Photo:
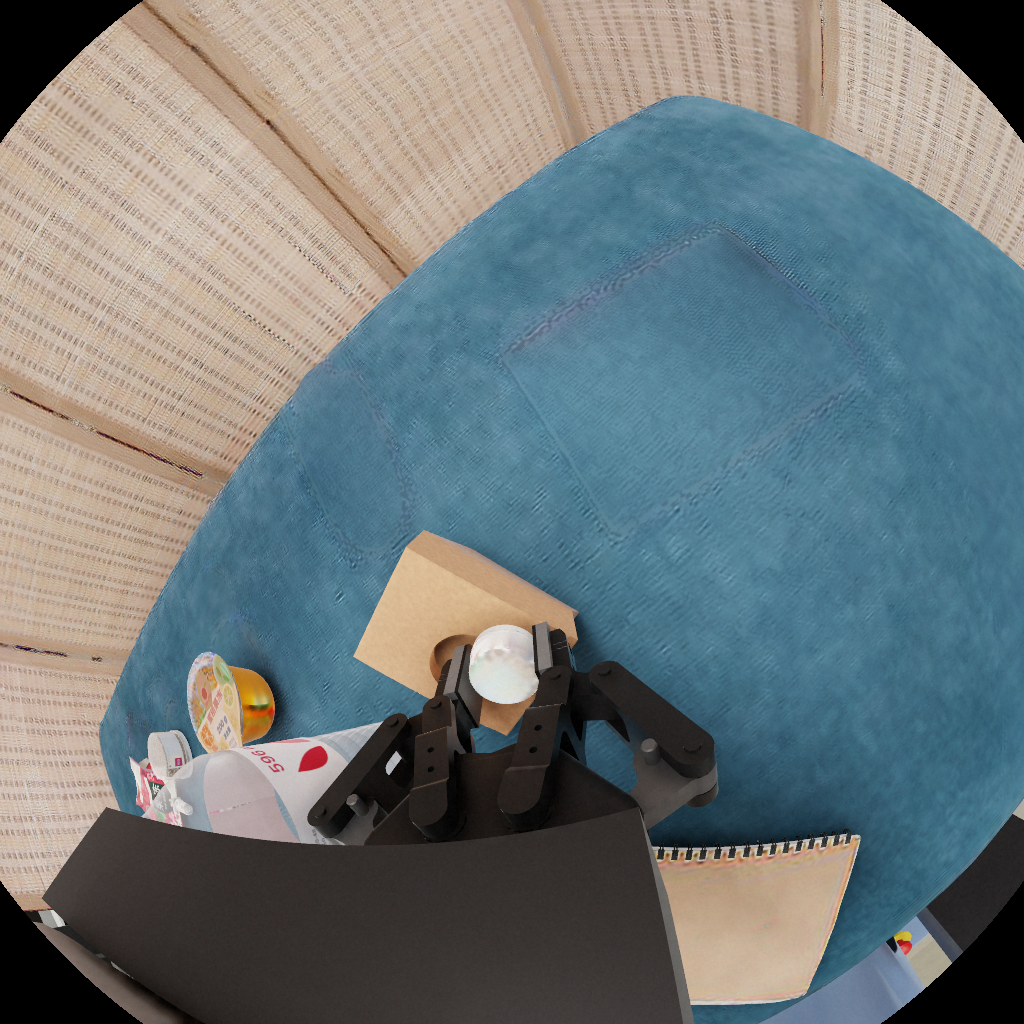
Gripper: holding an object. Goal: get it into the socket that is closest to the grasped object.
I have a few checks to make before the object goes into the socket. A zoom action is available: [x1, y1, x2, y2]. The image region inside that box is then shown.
[370, 520, 630, 780]
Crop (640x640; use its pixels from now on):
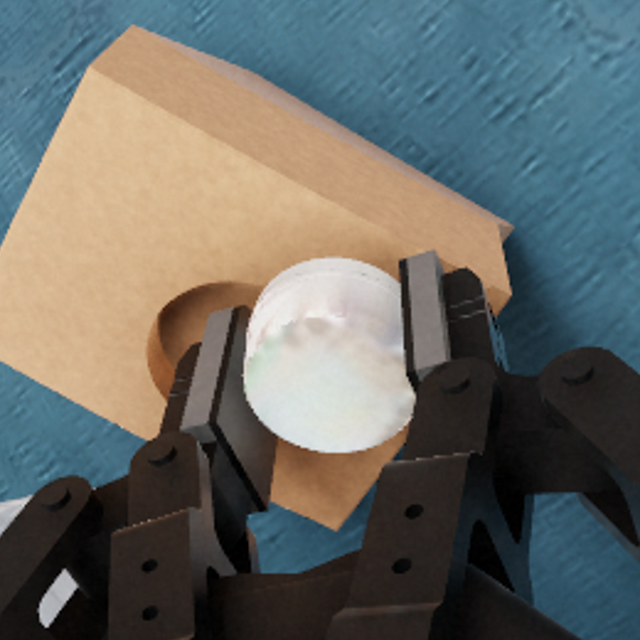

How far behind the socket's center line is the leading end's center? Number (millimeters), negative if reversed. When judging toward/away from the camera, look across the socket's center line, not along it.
-18

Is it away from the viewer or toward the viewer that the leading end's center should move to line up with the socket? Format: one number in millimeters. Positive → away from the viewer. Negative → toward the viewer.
+18

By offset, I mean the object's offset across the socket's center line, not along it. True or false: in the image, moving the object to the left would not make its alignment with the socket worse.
True
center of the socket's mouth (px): (238, 363)
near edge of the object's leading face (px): (352, 257)
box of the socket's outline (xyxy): [147, 281, 333, 438]
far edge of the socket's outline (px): (225, 437)
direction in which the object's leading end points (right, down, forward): [0.03, -0.24, 0.97]
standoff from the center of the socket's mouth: 9 mm
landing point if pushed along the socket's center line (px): (338, 306)
